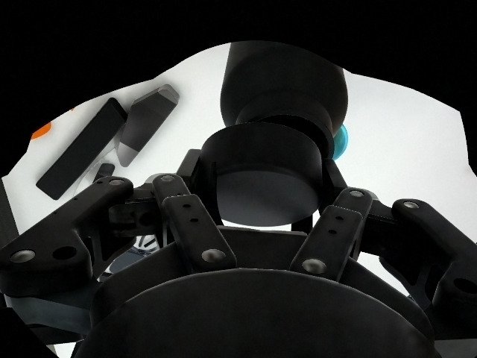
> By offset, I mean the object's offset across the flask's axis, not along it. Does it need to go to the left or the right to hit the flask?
right

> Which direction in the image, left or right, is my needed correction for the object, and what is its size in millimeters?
Right, 11 mm

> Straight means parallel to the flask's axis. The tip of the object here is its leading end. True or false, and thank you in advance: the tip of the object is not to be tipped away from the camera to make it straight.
False

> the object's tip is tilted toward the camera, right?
yes
